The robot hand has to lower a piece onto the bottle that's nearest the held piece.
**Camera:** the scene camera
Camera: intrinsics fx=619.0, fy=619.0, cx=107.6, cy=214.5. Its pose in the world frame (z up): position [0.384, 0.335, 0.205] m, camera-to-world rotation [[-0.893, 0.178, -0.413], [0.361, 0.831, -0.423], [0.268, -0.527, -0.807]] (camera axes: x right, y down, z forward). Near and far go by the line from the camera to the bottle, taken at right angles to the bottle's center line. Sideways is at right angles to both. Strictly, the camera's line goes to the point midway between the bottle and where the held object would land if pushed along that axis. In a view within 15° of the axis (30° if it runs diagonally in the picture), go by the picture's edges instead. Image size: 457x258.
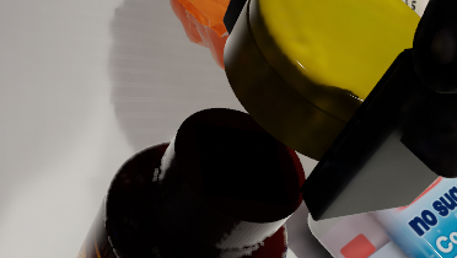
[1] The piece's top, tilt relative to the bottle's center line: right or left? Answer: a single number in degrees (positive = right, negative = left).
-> 1

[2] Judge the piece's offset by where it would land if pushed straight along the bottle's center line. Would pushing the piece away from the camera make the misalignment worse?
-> Yes

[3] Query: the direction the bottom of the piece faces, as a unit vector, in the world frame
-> [0.02, 0.00, -1.00]

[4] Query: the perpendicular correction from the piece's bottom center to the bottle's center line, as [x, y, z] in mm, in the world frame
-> [4.3, -0.5, 0.0]

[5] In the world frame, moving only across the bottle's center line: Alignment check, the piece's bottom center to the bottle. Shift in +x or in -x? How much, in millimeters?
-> +x, 4 mm

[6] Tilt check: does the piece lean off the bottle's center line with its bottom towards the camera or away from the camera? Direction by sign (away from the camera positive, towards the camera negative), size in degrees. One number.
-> -1
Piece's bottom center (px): (315, 87)
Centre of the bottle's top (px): (241, 162)
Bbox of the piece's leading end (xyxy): [223, 17, 402, 167]
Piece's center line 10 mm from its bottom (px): (344, 49)
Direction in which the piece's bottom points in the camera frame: [-0.29, 0.53, 0.80]
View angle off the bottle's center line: 47°
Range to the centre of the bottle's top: 14.5 cm
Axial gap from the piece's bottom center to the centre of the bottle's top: 25 mm
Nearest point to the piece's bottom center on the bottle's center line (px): (297, 87)
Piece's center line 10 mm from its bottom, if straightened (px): (344, 49)
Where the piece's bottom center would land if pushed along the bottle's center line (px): (257, 161)
